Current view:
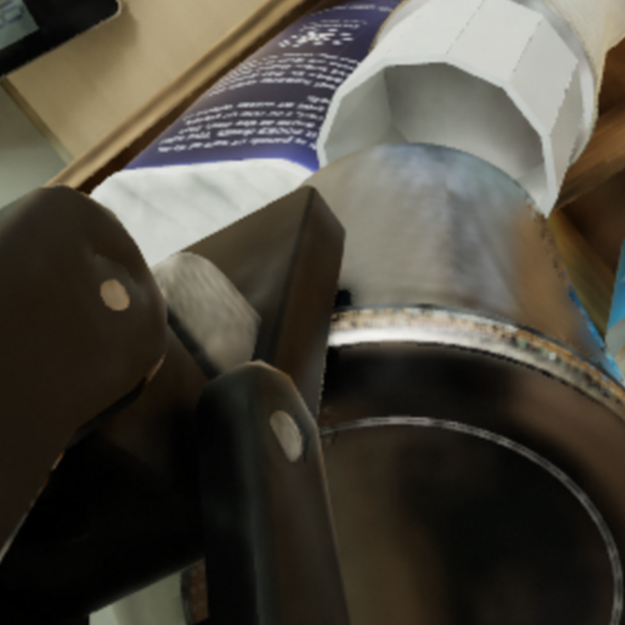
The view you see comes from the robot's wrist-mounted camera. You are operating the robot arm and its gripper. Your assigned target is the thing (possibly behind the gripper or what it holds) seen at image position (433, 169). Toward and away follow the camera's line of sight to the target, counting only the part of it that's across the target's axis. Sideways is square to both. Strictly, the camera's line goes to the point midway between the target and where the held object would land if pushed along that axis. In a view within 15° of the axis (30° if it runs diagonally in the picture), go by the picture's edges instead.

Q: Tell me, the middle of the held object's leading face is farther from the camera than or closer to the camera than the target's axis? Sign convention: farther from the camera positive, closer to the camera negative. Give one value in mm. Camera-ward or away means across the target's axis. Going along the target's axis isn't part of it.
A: 11.2
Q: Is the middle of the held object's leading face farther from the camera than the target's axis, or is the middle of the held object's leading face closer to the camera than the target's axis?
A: Farther
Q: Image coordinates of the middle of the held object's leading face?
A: (410, 276)
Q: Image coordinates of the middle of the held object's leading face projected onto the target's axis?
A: (411, 207)
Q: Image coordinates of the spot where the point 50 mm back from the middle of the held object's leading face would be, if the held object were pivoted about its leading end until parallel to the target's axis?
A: (295, 499)
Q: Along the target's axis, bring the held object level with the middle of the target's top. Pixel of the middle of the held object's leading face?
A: (432, 234)
